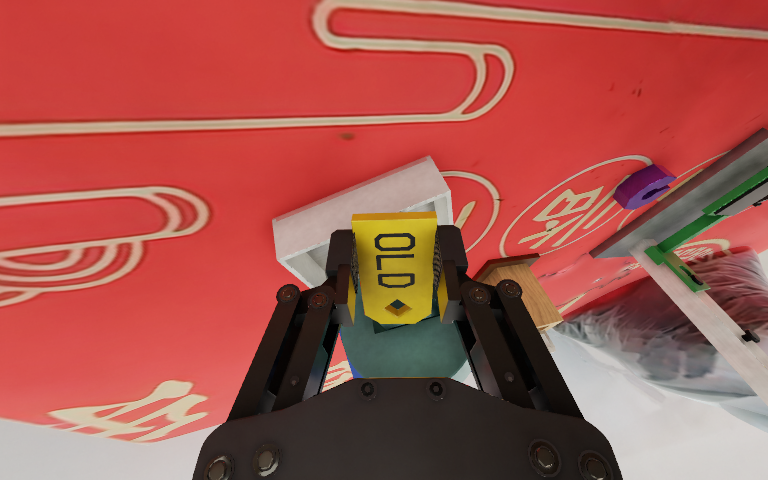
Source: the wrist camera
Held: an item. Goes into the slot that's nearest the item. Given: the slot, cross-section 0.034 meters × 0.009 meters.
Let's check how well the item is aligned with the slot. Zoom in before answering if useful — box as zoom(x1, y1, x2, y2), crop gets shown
zoom(280, 150, 510, 380)
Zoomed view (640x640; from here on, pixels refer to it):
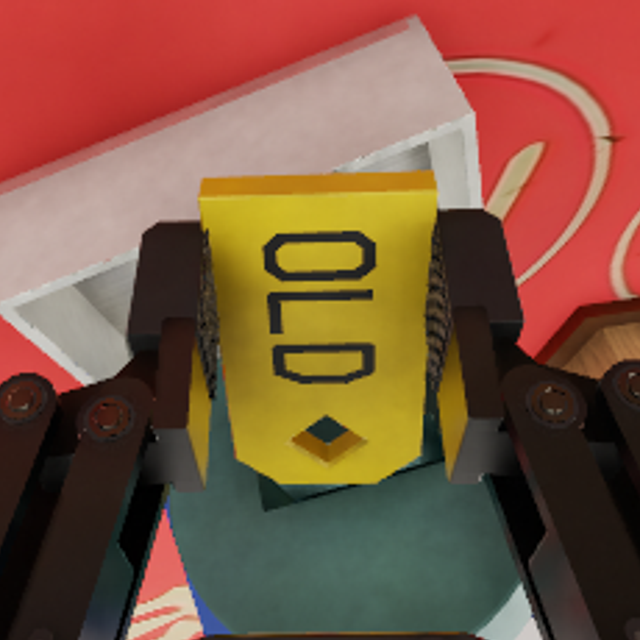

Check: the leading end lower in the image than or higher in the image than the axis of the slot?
Lower

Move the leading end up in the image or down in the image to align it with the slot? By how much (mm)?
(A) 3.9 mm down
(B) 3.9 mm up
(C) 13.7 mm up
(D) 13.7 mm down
B

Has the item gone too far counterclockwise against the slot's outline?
No

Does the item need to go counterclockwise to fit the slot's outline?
Yes

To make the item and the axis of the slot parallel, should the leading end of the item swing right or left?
Right

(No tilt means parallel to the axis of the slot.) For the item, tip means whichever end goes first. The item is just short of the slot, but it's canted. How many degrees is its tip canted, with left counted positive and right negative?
+11°

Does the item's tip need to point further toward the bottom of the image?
No

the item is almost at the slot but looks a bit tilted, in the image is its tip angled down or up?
its tip is angled down.

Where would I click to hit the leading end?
x=328, y=472

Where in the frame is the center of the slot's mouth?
x=348, y=462

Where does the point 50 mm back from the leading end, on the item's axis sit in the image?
x=319, y=239

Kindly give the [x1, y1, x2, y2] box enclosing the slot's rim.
[254, 412, 447, 512]

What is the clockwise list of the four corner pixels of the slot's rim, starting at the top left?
x=254, y=464, x=432, y=412, x=447, y=460, x=263, y=512

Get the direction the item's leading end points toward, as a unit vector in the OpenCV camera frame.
[0.05, 0.78, 0.62]

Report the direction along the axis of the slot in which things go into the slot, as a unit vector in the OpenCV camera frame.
[0.26, 0.49, 0.83]

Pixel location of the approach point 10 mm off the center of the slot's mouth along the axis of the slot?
x=336, y=446

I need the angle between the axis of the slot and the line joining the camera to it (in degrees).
20°

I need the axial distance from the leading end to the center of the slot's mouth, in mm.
8.6 mm

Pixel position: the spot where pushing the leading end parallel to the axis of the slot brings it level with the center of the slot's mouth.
x=339, y=485

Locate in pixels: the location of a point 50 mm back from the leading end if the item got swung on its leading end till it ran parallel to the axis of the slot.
x=236, y=360

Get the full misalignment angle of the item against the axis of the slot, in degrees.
24°
